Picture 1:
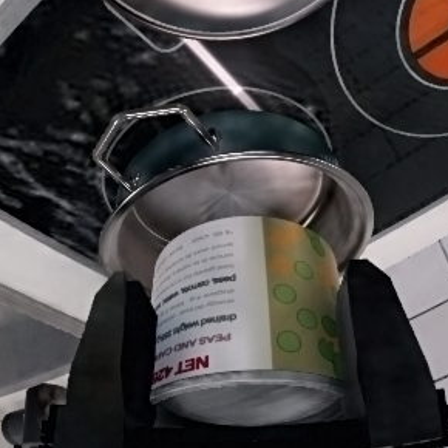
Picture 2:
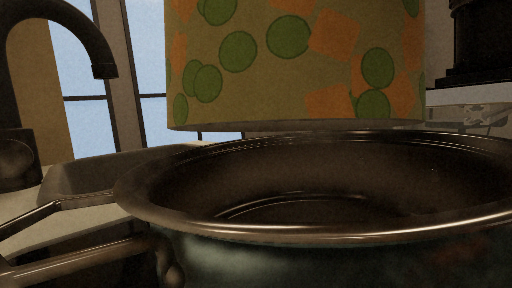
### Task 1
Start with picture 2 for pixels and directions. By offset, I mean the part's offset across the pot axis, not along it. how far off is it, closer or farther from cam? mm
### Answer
closer, 2.2 mm
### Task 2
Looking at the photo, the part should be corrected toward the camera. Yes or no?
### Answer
No
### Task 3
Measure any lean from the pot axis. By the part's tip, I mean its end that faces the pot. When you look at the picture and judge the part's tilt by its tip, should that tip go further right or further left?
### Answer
The tip should go further right.
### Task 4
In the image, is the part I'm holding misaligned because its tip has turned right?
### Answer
No
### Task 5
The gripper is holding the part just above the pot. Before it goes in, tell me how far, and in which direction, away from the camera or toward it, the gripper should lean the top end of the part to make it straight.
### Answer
7 degrees, toward the camera
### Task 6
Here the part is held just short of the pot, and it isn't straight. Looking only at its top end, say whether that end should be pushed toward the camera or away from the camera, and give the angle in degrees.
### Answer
Toward the camera, 7°
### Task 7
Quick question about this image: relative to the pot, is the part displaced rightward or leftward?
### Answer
It's displaced leftward.
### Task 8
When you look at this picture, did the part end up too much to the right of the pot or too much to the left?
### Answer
left
